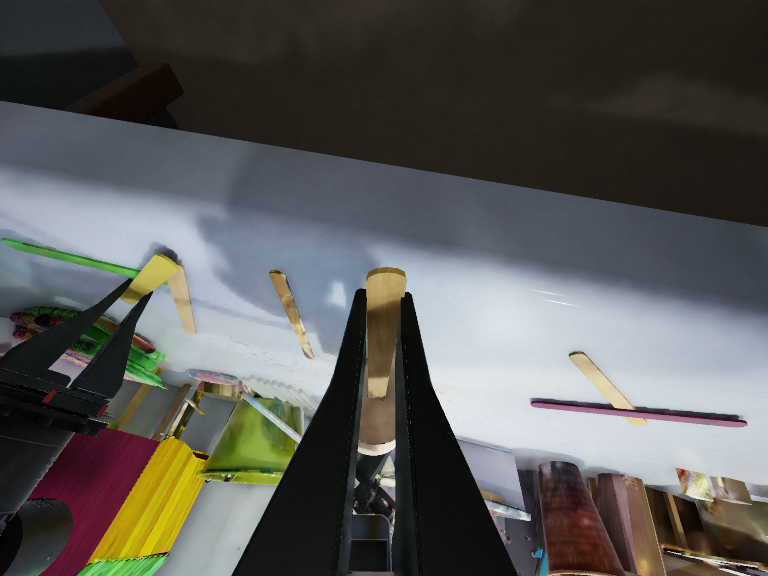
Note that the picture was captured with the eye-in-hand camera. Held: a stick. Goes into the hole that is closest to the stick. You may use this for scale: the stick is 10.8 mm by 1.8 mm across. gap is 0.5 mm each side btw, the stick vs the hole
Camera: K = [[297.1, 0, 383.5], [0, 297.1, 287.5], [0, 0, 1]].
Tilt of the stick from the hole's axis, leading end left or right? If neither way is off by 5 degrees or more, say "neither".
neither
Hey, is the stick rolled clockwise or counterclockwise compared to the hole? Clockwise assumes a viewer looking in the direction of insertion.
Counterclockwise
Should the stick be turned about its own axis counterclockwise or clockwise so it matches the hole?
Clockwise
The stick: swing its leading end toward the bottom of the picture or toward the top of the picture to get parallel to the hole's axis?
Down
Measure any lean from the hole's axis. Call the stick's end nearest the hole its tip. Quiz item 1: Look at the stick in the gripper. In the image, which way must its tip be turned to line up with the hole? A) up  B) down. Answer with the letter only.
B
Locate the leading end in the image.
[376, 395]
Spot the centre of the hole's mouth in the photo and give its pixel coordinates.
[376, 396]
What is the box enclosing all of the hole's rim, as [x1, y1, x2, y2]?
[367, 392, 385, 401]
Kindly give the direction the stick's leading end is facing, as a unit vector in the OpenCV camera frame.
[-0.04, 0.53, 0.84]
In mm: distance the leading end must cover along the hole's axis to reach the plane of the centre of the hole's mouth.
Unclear from nearly end-on: probably 0 to 21 mm. A look from the side would settle it.
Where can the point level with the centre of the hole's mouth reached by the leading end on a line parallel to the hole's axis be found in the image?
[376, 397]
